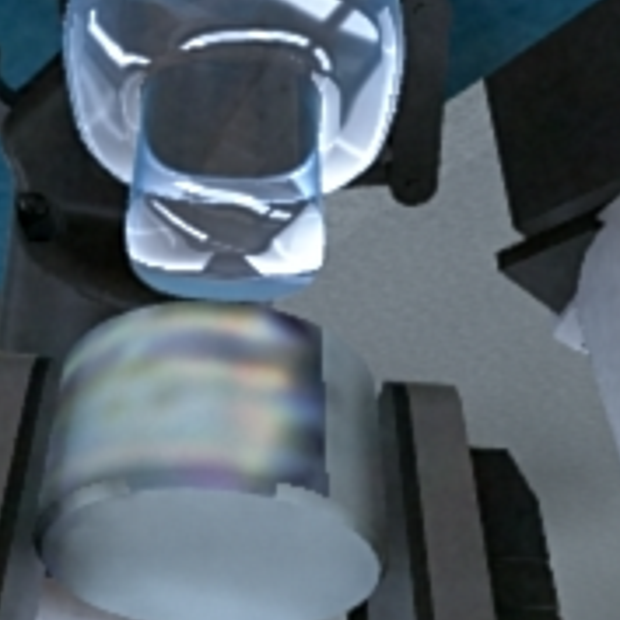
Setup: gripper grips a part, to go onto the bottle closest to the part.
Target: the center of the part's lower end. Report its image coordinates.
(217, 396)

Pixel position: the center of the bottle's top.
(224, 246)

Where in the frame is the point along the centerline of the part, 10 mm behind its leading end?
(213, 485)

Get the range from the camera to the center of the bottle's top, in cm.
12.9 cm

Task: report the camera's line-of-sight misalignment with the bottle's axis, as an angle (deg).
55 deg

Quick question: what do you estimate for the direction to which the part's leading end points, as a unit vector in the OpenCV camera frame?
[0.06, -0.69, 0.72]

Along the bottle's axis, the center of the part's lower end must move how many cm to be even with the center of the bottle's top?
2.4 cm

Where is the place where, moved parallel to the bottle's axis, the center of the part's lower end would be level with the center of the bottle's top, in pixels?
(225, 214)

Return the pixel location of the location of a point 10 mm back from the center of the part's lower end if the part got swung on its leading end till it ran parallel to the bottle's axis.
(213, 488)

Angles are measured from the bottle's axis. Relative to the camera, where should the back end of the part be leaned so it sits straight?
Away from the camera

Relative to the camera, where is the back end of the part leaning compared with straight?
Toward the camera

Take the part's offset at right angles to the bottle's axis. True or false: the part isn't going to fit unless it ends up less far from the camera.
False
